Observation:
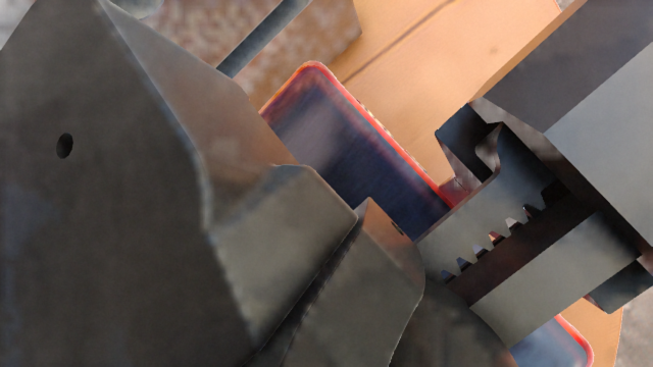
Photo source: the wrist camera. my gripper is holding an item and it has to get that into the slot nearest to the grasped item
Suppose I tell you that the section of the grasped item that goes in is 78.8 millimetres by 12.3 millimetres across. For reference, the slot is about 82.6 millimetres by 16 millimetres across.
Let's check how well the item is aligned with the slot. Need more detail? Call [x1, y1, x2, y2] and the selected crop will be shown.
[70, 0, 360, 290]
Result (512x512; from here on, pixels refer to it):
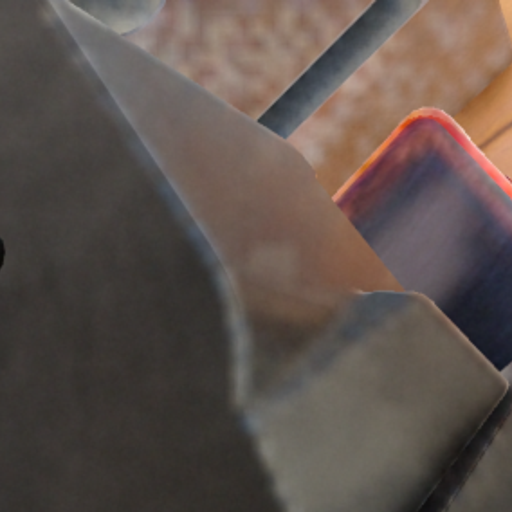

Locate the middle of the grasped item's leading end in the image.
(331, 203)

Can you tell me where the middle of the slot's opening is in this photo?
(296, 106)

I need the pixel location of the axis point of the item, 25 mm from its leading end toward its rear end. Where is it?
(389, 269)

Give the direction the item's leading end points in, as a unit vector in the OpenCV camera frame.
[-0.65, -0.74, 0.15]

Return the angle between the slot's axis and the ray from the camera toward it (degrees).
61°

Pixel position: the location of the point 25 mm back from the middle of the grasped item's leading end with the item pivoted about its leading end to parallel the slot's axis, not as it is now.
(387, 273)

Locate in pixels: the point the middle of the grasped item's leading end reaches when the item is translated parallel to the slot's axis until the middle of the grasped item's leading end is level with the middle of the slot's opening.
(289, 150)

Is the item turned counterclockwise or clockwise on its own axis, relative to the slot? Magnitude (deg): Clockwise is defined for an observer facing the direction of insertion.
counterclockwise, 1°

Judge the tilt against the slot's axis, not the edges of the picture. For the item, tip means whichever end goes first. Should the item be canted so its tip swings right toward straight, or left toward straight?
Right

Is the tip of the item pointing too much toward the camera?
No

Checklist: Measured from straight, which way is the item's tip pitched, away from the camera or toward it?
The tip is pitched 3° away from the camera.

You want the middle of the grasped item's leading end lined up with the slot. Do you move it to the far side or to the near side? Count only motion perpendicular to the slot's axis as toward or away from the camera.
near side

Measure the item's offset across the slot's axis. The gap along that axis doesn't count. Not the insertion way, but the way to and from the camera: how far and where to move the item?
16.0 mm closer to the camera

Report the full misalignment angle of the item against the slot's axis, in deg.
4°
